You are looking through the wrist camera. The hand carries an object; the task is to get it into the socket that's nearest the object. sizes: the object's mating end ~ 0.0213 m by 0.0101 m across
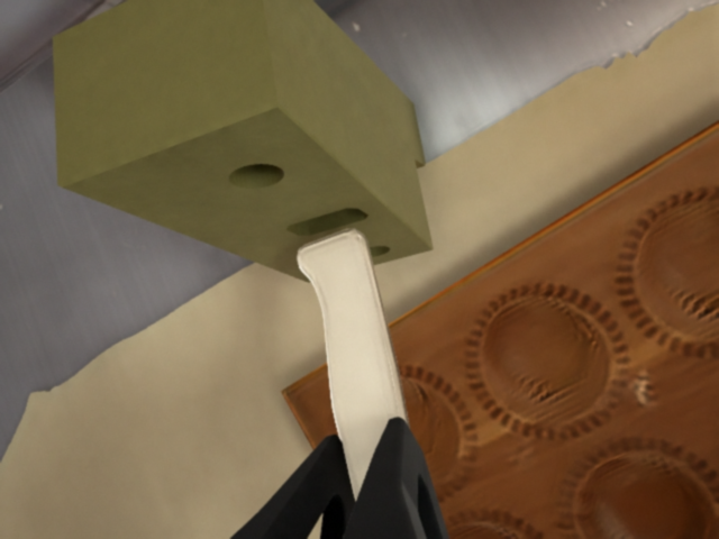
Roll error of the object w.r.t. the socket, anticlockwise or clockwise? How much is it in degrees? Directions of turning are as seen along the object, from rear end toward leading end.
Anticlockwise, 1 degree
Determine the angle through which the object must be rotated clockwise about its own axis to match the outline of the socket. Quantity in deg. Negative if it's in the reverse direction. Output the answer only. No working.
1
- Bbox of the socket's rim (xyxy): [285, 208, 368, 235]
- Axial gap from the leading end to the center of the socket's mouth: 5.5 mm
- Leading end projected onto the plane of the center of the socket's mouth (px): [327, 222]
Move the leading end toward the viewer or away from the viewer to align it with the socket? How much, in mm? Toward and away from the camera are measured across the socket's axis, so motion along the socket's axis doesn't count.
Away, 0.1 mm
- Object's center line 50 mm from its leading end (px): [363, 404]
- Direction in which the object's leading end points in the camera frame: [-0.20, -0.91, 0.36]
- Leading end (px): [330, 239]
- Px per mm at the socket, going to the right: 3.3
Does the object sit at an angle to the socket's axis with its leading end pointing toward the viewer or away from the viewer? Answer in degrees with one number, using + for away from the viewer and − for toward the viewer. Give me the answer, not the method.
6
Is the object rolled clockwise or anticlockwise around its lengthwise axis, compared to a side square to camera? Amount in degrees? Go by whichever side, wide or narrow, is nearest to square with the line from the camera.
Anticlockwise, 21 degrees
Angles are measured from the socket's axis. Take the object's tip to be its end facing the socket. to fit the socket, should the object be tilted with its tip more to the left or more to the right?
right
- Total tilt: 7 degrees
